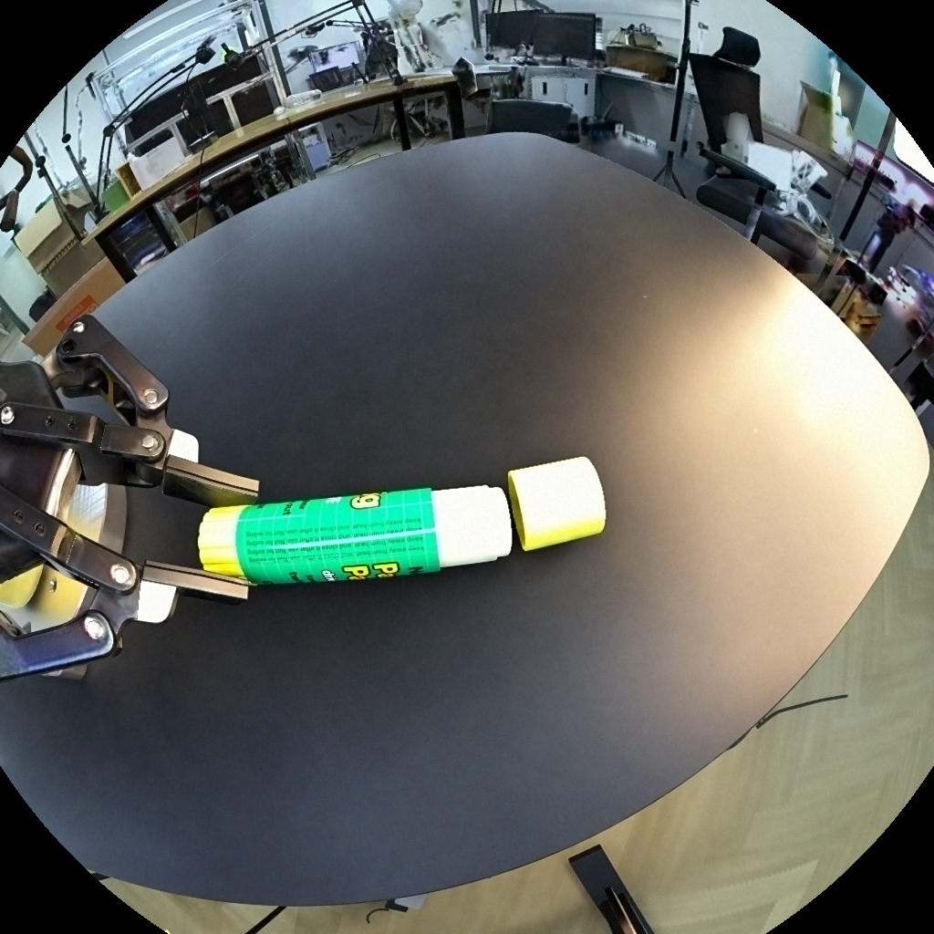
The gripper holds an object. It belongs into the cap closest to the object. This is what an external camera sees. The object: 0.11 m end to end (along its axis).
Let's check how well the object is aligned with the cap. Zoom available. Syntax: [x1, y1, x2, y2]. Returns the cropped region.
[250, 290, 660, 700]
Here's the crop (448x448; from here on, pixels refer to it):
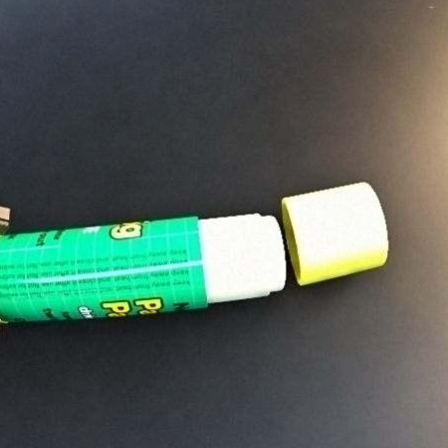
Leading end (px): (276, 253)
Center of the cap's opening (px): (291, 242)
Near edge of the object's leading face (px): (284, 252)
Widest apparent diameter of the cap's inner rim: 81 px
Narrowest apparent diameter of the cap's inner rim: 9 px
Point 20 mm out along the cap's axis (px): (233, 254)
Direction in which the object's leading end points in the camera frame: [0.99, -0.10, 0.12]
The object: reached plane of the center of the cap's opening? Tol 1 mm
No
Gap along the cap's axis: 5.8 mm
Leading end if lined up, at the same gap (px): (274, 245)
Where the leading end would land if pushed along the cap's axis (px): (293, 249)
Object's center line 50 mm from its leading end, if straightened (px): (130, 280)
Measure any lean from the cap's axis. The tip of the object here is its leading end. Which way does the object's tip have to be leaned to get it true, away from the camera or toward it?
Toward
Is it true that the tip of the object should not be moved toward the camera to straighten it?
No
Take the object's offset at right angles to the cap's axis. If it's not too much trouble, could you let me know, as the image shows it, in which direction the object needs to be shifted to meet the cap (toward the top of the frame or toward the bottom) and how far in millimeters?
Toward the top of the frame, 2.5 mm
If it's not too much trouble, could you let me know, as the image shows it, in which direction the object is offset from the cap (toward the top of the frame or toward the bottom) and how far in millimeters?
Toward the bottom of the frame, 2.5 mm
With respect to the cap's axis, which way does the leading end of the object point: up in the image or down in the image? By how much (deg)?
Down, 4°
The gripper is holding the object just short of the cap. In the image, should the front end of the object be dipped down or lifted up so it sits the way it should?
up
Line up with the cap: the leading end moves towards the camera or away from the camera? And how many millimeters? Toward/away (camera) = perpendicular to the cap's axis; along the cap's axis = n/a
Unclear from this view: probably between 5.0 mm towards and 8.0 mm away. A closer look or another angle would help.
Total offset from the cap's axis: 4.5 mm
